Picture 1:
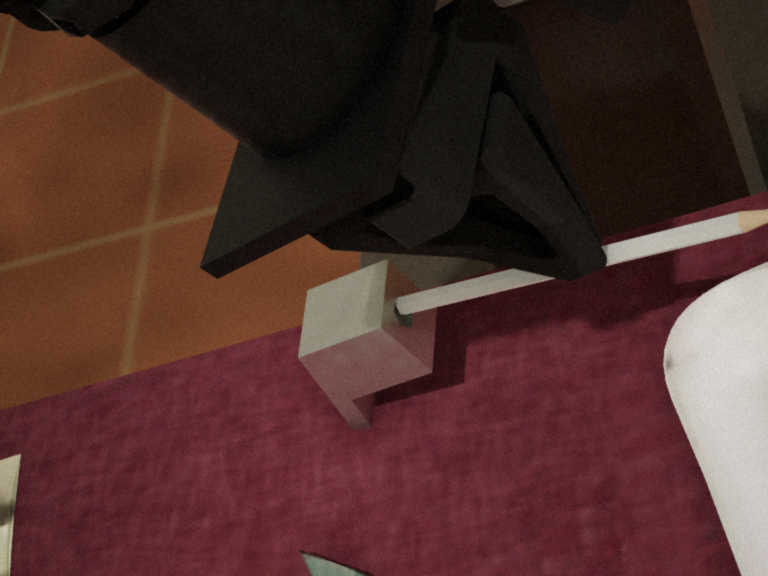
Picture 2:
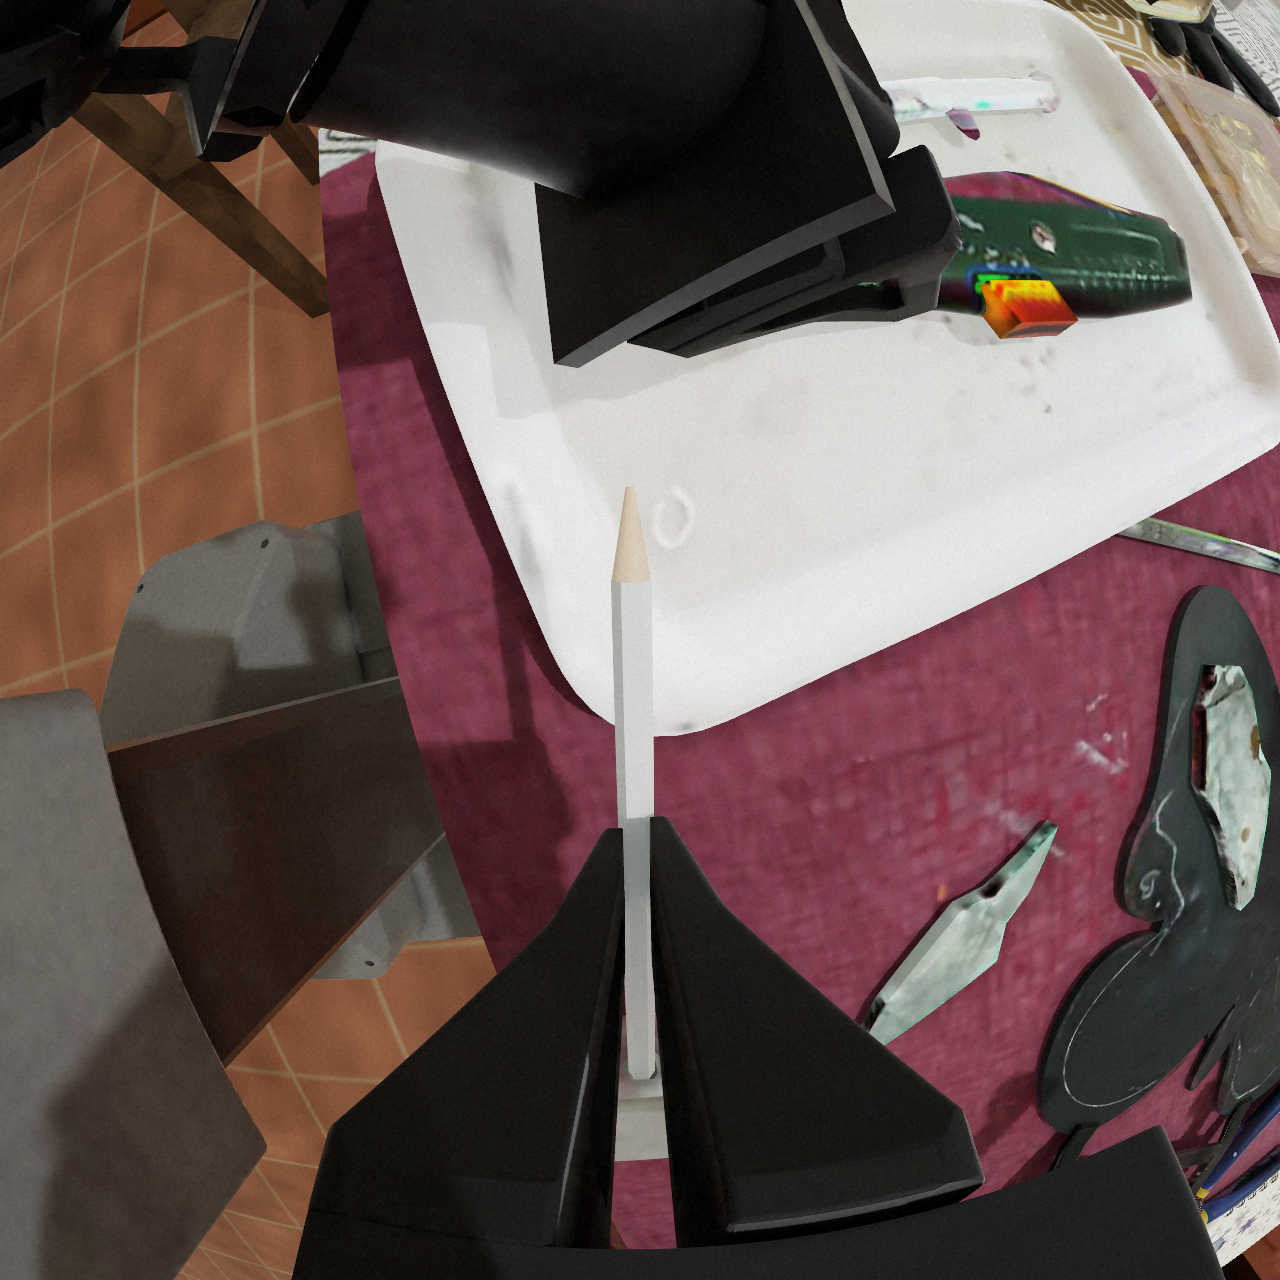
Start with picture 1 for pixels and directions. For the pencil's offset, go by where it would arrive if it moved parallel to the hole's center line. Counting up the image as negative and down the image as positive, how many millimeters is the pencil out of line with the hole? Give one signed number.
-2.2 mm
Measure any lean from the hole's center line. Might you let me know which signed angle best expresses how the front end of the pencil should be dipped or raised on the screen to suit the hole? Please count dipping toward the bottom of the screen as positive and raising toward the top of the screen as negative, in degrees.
+5°
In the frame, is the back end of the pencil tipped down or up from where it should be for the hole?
down
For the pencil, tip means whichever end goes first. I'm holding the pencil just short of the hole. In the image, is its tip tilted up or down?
Up
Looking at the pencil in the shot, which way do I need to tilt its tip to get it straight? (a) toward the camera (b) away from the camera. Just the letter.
a
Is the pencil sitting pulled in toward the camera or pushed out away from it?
Pulled in toward the camera, 2.3 mm.
